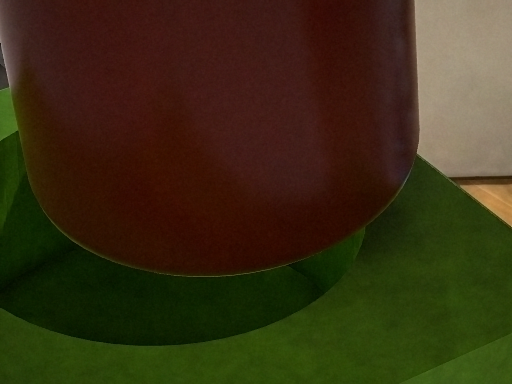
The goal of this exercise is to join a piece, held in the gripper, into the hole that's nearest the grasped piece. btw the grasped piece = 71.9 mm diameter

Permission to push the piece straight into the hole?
No. Swing the piece's rear end 6 deg to the right and 4 deg away from the viewer, pivoting on its leading end. Shift the piece 12.5 mm to the left and 8.7 mm toward the viewer. Then slide it straight in.
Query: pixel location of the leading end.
(224, 158)
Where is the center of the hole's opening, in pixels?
(156, 211)
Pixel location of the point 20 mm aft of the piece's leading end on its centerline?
(213, 70)
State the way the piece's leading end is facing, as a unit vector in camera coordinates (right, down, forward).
[0.08, 0.77, 0.63]
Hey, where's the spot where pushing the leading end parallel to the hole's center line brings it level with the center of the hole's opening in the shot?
(224, 183)
